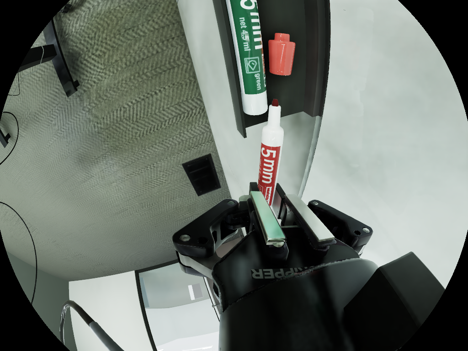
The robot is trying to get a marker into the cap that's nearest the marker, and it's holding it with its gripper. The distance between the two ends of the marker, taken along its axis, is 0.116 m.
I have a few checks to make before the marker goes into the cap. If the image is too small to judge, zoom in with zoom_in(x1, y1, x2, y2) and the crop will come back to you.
zoom_in(210, 60, 310, 160)
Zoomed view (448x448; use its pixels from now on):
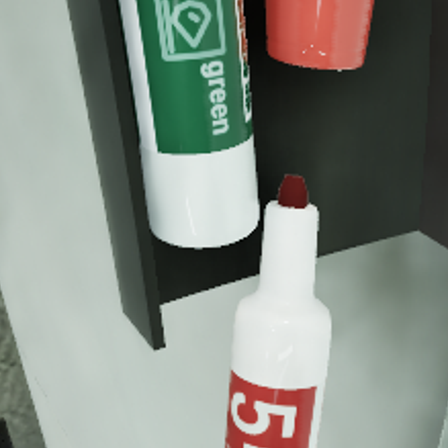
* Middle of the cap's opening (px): (315, 58)
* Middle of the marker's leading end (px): (294, 175)
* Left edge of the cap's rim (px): (273, 54)
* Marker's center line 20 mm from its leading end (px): (286, 289)
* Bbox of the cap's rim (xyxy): [273, 49, 357, 69]
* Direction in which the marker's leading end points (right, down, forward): [-0.02, -0.81, -0.58]
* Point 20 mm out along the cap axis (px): (306, 169)
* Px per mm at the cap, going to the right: 6.3
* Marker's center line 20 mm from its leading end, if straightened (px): (284, 279)
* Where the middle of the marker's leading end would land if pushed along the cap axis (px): (302, 66)
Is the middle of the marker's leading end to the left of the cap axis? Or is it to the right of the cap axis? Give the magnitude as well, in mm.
1.9 mm left
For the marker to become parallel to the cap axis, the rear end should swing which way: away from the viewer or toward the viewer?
Away
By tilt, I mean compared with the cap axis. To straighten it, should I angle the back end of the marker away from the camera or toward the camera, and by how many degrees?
Away from the camera, 12.5 degrees
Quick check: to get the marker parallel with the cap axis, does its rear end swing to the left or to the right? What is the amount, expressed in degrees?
1.5° left
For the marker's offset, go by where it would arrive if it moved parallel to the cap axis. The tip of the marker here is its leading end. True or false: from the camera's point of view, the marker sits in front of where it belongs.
True
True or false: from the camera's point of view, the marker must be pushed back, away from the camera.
True
